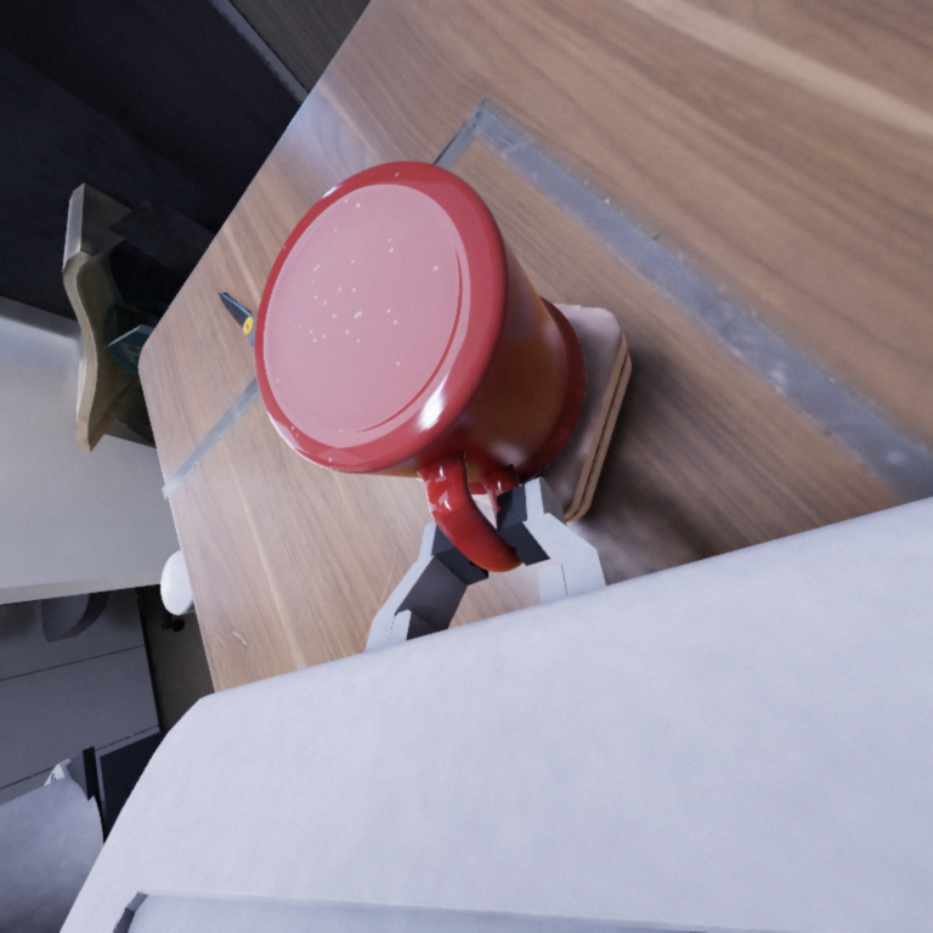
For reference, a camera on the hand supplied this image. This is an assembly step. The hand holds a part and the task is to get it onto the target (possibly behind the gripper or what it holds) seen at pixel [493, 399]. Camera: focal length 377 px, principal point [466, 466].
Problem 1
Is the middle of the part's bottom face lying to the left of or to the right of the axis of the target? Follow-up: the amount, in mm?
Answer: left, 0.3 mm

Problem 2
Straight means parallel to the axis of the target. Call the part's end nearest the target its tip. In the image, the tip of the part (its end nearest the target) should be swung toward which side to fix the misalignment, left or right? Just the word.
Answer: right

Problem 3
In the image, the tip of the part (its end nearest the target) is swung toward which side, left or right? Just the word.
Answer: left

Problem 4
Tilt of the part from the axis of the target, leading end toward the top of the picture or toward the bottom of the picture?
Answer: up

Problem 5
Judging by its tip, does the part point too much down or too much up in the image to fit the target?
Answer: up

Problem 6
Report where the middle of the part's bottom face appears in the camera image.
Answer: [478, 390]

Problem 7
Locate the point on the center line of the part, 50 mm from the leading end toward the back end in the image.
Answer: [416, 353]

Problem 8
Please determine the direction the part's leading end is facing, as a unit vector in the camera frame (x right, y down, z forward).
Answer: [0.43, 0.06, 0.90]

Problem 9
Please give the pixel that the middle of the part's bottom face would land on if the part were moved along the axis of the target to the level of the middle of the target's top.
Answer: [492, 400]
